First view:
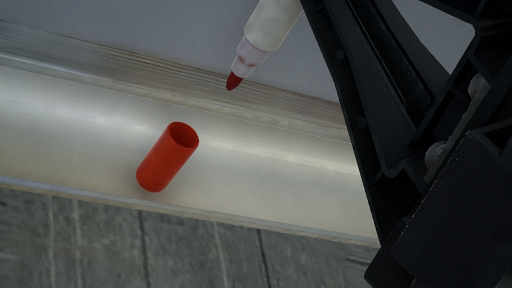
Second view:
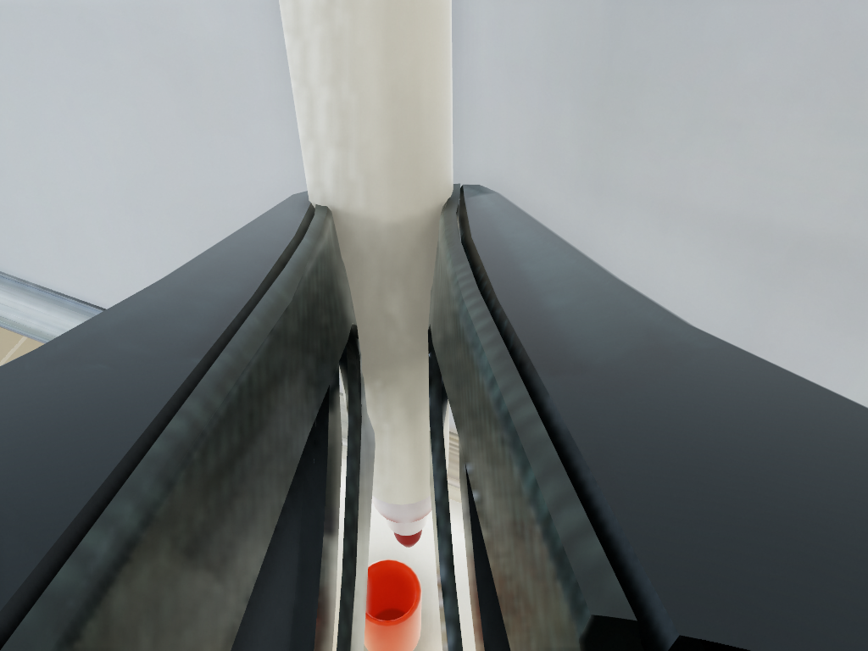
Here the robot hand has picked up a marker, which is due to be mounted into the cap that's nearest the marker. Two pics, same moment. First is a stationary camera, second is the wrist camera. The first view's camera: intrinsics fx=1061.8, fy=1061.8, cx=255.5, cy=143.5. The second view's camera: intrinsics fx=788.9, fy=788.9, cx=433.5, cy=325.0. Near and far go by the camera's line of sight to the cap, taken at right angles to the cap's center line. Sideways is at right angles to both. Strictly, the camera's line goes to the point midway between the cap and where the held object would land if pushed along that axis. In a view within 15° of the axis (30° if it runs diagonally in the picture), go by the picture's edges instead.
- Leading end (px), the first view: [228, 89]
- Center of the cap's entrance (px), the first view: [183, 135]
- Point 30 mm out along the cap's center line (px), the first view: [234, 69]
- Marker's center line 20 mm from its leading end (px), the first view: [260, 38]
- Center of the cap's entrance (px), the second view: [387, 591]
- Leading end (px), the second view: [408, 542]
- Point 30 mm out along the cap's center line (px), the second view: [377, 514]
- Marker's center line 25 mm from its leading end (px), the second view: [400, 442]
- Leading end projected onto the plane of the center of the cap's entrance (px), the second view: [411, 591]
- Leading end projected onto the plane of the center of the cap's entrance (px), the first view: [193, 133]
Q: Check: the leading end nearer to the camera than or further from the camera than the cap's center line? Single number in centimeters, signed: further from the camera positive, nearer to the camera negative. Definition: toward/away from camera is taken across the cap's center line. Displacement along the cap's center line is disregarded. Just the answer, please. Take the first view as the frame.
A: 0.32
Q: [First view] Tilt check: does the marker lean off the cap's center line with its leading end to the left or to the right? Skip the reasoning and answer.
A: Right
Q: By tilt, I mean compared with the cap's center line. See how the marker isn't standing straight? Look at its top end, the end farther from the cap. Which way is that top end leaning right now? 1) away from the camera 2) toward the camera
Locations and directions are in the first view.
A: 1
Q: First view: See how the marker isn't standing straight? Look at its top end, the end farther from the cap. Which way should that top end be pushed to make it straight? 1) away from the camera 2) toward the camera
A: 2
